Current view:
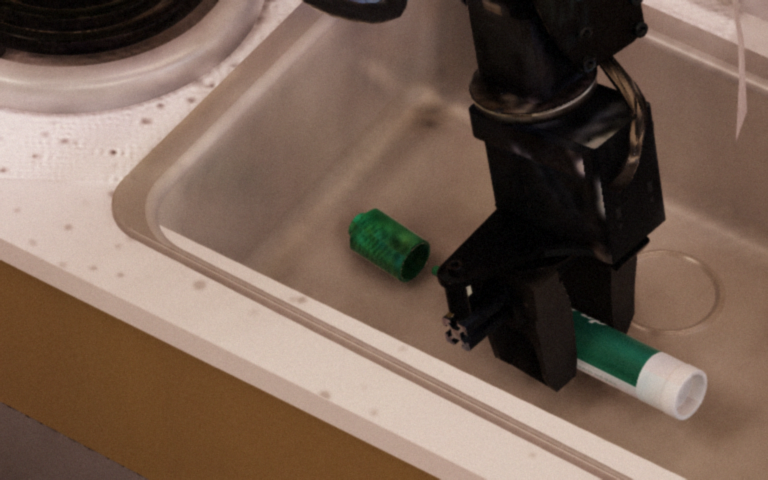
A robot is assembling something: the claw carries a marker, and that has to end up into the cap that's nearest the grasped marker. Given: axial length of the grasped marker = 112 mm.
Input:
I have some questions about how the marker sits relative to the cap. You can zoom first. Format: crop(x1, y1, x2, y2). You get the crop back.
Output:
crop(370, 210, 470, 310)
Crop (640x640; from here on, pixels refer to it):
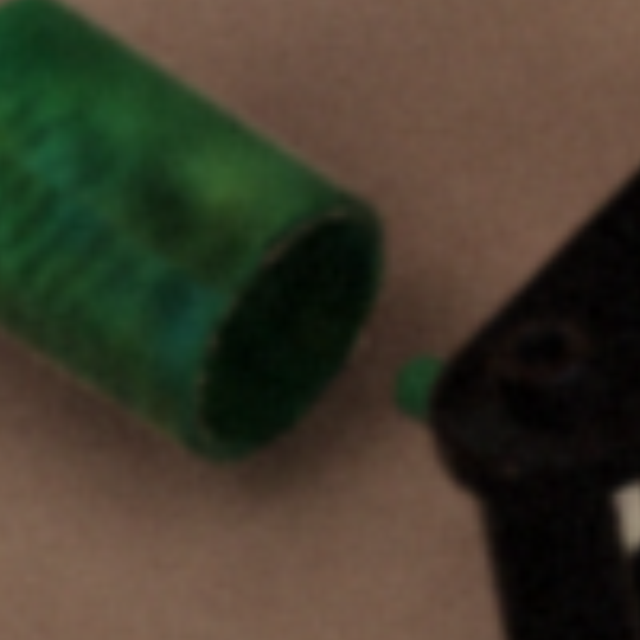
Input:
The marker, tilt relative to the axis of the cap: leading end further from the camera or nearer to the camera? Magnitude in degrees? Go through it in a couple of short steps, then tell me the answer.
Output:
If it were straight, the marker would be seen about 64° from end-on
It's seen about 56° from end-on
Its back end leans 64 - 56 = 8° nearer to the camera, so its leading end points further from the camera
Final answer: 8° further
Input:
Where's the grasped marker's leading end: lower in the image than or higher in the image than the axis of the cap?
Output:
higher
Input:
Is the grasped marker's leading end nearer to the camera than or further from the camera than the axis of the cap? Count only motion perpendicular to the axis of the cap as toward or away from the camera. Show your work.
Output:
Leading end at (409, 380), cap at (288, 332)
Gap along the axis ≈ 7.1 mm
Pushed straight in, it lands at (311, 316)
Its miss has a component of 10.6 px further from the camera
Scale that way ≈ 8.17 px/mm
Offset = 10.6 / 8.17 = 1.3 mm
Final answer: further
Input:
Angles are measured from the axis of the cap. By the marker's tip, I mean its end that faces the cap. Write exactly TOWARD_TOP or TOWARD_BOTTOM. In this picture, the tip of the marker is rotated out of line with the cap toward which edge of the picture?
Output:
TOWARD_BOTTOM
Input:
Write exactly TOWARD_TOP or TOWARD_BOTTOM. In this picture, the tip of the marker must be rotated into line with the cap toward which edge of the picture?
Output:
TOWARD_TOP
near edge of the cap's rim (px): (239, 301)
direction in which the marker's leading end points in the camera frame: [-0.73, -0.36, 0.58]
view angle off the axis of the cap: 64°
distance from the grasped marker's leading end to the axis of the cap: 1.9 mm
